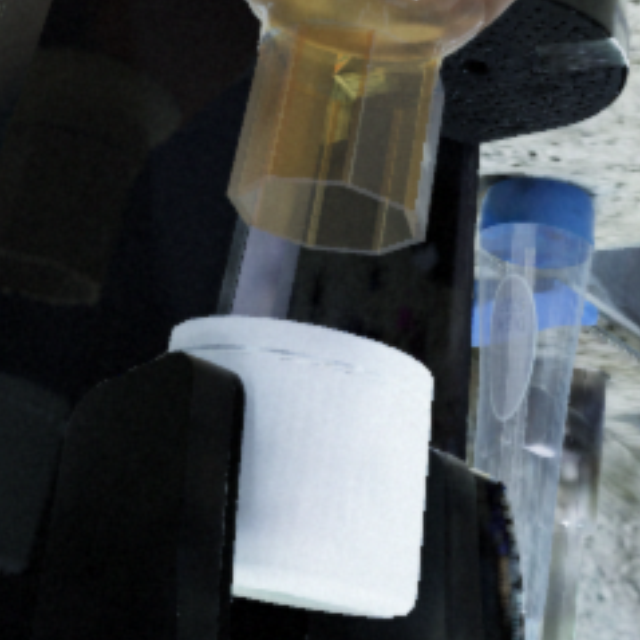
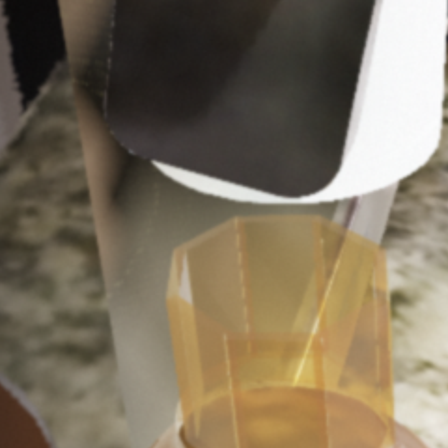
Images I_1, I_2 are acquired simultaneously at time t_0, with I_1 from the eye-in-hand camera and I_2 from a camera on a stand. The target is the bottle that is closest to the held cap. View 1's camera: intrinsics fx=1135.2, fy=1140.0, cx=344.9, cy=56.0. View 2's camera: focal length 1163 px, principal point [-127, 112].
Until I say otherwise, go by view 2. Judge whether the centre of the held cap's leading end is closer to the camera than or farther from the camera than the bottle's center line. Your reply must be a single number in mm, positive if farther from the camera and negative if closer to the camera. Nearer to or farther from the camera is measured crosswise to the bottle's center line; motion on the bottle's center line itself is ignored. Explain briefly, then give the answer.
View 2: leading end at [285, 129], bottle at [274, 273]
View 1: leading end at [301, 358], bottle at [326, 217]
Let g be the gap along the axis, d the offset away from view 2's camera, and s the offset to the right in view 2
s ≈ 2.4 mm
In view 2 it looks 15.5 mm out along the axis: 0.8 g + 0.6 d - 0.01 s = 15.5
In view 1 it looks 0.1 mm across the axis (right is positive): -0.9 d + 0.44 s = 0.1
Solving: g = 18.6 mm, d = 1.1 mm
Answer: 1.1

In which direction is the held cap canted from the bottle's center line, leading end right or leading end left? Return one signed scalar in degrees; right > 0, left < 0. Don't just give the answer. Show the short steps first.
Leading end at [285, 129]
10 mm back along its center line: [279, 47]
If it were straight, that would be at [278, 48]
The difference has a component of 1.3 px right
At about 10.0 px/mm, that's 1.3 / 10.0 = 0.1 mm
Its tail end leans asin(0.1 / 10) = 1° that way, so its leading end points left
Answer: -1

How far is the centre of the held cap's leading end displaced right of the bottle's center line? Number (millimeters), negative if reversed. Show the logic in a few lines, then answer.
Leading end at [285, 129], bottle at [274, 273]
Gap along the axis ≈ 18.6 mm
Pushed straight on, it lands at [296, 266]
Its miss has a component of 22.0 px right
Scale that way ≈ 9.07 px/mm
Offset = 22.0 / 9.07 = 2.4 mm
Answer: 2.4

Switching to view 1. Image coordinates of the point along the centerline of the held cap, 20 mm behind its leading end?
[267, 540]

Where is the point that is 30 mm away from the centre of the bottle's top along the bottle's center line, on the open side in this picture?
[281, 463]

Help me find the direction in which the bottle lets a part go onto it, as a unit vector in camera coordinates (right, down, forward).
[0.16, -0.86, 0.48]

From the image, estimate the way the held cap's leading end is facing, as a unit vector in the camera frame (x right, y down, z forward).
[0.16, -0.86, 0.49]

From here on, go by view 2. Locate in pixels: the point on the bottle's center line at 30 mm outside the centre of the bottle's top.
[253, 43]

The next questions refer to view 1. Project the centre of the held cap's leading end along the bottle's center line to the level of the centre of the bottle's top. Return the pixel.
[328, 210]

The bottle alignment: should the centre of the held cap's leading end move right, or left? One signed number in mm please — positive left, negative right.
0.1
